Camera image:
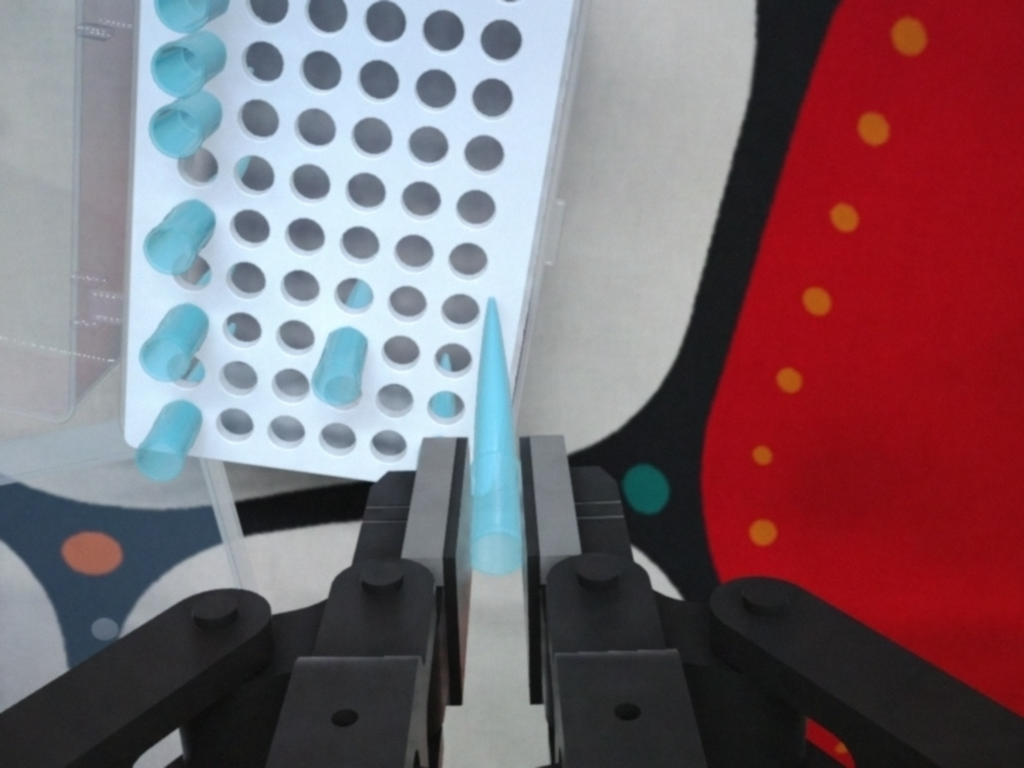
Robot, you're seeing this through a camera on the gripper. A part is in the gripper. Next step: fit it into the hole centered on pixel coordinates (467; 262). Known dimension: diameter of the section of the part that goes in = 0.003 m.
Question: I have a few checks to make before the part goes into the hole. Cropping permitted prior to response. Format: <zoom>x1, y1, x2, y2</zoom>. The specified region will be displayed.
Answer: <zoom>350, 220, 530, 400</zoom>
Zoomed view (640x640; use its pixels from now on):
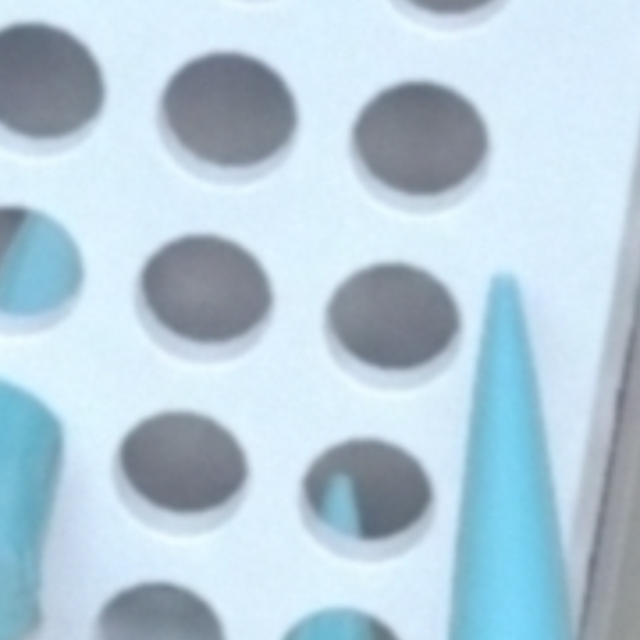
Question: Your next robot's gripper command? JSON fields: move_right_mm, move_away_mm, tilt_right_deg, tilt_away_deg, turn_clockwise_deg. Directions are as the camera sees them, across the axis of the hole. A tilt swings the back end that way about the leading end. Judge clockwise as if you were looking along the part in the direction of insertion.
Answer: {"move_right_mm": -5.1, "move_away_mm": -6.4, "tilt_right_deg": -2, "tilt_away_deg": -13, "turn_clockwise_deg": 0}
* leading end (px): (504, 283)
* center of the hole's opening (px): (419, 150)
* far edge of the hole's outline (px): (415, 216)
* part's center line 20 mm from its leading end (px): (507, 490)
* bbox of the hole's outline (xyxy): [350, 83, 488, 215]
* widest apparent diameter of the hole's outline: 138 px
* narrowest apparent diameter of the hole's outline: 132 px
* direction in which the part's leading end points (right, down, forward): [-0.02, -0.58, 0.81]
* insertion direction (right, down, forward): [0.00, -0.39, 0.92]
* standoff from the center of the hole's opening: 3 mm
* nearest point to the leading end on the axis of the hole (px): (418, 164)
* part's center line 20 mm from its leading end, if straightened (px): (499, 412)
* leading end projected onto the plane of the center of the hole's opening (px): (504, 268)
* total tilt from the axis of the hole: 13 degrees
